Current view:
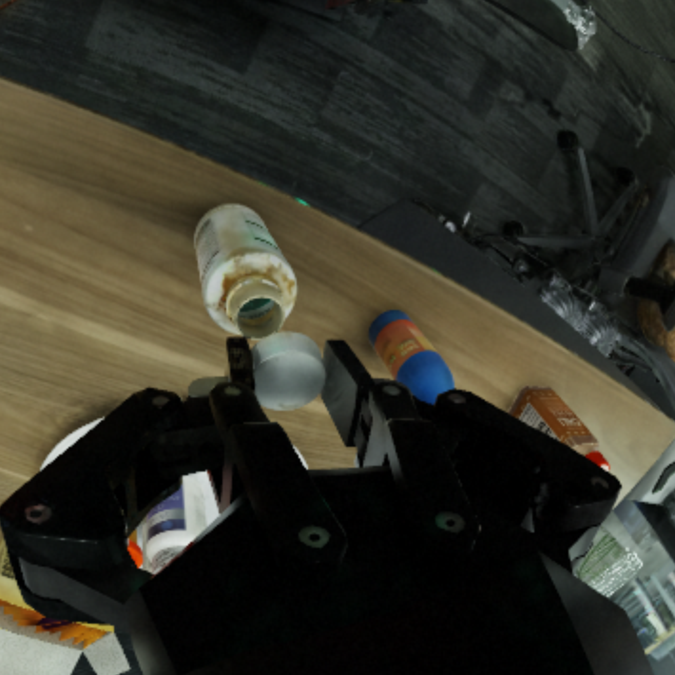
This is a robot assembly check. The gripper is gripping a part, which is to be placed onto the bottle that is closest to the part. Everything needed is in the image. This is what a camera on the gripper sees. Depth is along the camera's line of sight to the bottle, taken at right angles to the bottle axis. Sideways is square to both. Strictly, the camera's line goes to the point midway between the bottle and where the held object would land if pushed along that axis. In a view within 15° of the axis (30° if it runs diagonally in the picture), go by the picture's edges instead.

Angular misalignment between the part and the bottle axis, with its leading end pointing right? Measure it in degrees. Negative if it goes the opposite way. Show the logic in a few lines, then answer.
Leading end at (283, 362)
10 mm back along its center line: (287, 380)
If it were straight, that would be at (289, 379)
The difference has a component of 2.2 px left
At about 2.98 px/mm, that's 2.2 / 2.98 = 0.7 mm
Its back end leans asin(0.7 / 10) = 4° that way, so its leading end points right
So: +4
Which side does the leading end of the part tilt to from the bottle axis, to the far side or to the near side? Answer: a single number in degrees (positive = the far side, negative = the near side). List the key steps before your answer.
Leading end at (283, 362)
10 mm back along its center line: (287, 380)
If it were straight, that would be at (289, 379)
The difference has a component of 0.8 px to the far side
At about 2.27 px/mm, that's 0.8 / 2.27 = 0.4 mm
Its back end leans asin(0.4 / 10) = 2° that way, so its leading end points to the near side
So: -2
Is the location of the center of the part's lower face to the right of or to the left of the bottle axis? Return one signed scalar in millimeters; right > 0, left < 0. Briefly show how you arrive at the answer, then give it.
Leading end at (283, 362), bottle at (259, 318)
Gap along the axis ≈ 32.0 mm
Pushed straight on, it lands at (266, 316)
Its miss has a component of 7.0 px right
Scale that way ≈ 2.46 px/mm
Offset = 7.0 / 2.46 = 2.8 mm
So: +2.8
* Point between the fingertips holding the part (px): (282, 363)
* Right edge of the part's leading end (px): (320, 350)
